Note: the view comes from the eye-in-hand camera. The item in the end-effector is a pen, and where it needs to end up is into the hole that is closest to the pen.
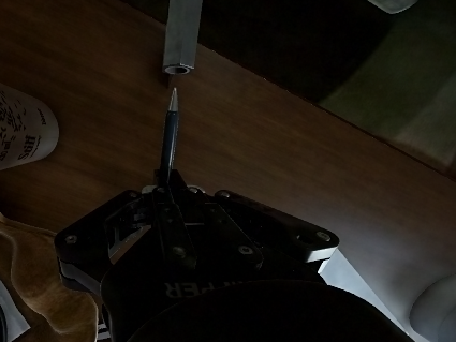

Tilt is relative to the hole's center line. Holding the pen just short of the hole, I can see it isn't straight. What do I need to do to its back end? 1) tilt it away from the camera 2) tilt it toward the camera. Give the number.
2
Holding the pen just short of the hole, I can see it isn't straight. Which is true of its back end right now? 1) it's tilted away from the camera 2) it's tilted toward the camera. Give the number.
1
